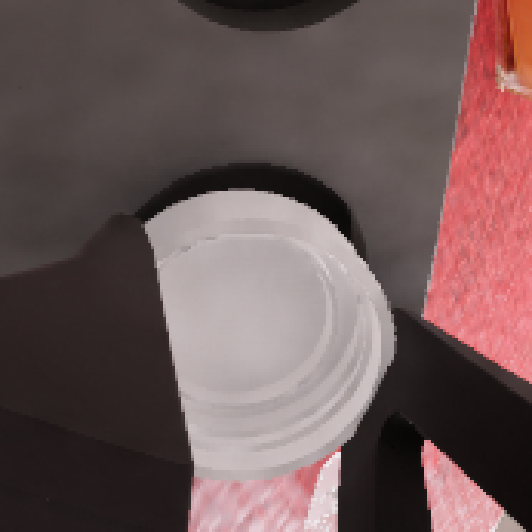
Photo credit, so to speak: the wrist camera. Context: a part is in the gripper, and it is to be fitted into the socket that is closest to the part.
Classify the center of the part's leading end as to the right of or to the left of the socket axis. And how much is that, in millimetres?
1.6 mm left
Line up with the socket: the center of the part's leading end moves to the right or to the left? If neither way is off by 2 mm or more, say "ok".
ok
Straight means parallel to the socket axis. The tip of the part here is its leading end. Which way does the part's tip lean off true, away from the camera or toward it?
Away
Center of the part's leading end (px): x=235, y=308
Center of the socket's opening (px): x=239, y=280
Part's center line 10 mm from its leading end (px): x=242, y=344
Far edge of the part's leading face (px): x=266, y=414
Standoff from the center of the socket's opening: 6.2 mm
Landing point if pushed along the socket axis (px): x=227, y=282
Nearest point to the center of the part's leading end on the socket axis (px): x=247, y=306
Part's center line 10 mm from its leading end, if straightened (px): x=248, y=354
